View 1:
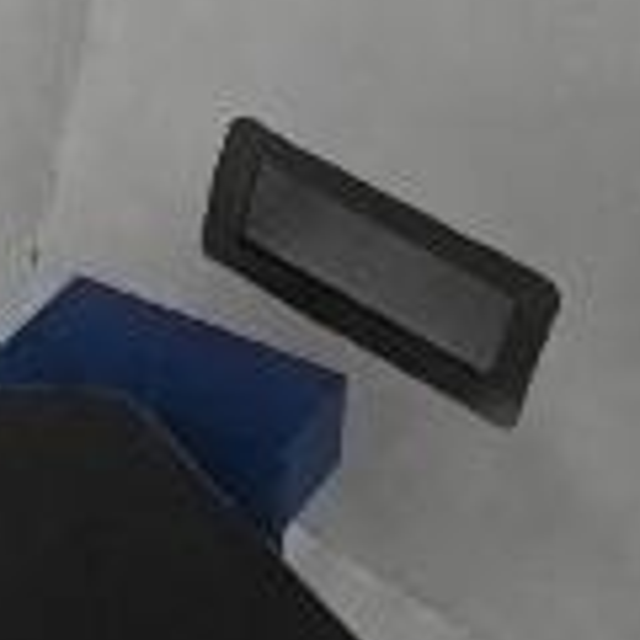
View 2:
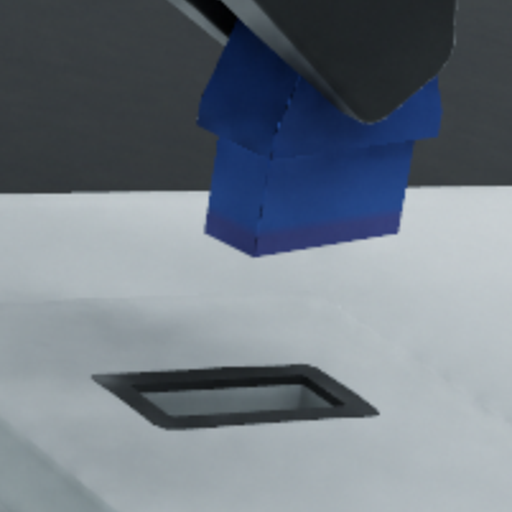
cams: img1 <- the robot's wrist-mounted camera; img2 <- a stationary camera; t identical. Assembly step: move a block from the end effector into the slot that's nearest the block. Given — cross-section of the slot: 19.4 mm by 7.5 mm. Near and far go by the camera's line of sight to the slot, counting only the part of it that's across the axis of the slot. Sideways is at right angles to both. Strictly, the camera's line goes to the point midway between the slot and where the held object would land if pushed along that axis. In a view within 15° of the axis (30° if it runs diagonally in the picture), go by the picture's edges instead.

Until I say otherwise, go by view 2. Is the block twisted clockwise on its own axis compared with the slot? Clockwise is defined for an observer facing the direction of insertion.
No
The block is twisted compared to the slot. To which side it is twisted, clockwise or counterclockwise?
Counterclockwise
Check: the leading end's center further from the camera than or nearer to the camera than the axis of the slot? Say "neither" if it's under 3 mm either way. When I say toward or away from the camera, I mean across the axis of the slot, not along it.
neither
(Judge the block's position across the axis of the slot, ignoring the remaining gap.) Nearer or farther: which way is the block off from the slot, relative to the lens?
Farther
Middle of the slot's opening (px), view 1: [370, 269]
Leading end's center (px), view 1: [206, 366]
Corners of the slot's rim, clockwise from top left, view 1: [257, 156], [517, 300], [485, 385], [234, 241]
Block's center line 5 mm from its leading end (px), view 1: [163, 411]
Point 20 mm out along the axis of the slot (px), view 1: [208, 434]
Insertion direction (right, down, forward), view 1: [0.54, -0.43, 0.72]
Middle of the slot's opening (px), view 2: [238, 395]
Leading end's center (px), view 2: [302, 233]
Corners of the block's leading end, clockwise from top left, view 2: [202, 232], [348, 210], [399, 234], [253, 258]
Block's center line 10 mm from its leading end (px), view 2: [320, 128]
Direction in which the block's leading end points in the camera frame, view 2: [-0.17, 0.92, 0.35]
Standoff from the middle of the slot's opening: 16 mm
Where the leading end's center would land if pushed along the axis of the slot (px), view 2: [269, 397]
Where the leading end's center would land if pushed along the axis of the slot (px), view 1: [336, 240]
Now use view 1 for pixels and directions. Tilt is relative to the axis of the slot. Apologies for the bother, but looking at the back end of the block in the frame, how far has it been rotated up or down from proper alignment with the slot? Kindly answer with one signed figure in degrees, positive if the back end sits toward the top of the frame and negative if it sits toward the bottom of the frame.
-2°
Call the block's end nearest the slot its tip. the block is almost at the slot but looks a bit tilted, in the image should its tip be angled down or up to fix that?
its tip should be angled down.
